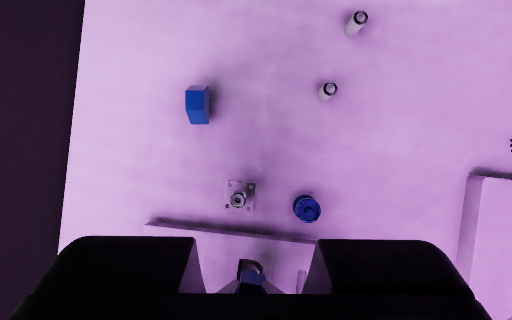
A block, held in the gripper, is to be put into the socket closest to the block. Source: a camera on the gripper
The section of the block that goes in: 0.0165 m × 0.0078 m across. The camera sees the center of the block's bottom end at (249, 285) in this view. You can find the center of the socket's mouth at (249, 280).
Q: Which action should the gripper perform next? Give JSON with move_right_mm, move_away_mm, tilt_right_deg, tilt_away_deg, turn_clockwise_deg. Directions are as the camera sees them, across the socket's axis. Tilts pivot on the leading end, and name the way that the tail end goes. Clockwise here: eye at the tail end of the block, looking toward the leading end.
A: {"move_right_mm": 0.0, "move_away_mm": 2.0, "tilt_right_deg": -1, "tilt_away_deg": 2, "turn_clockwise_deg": -4}

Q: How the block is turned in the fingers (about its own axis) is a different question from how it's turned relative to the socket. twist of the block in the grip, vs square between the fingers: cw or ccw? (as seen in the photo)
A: cw

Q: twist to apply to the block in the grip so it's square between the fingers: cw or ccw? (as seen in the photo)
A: ccw
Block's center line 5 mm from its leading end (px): (249, 289)
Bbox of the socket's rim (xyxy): [239, 263, 259, 296]
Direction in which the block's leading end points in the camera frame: [-0.02, 0.02, 1.00]
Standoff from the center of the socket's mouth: 12.2 mm
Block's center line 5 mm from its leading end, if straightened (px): (249, 289)
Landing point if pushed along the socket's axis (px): (249, 276)
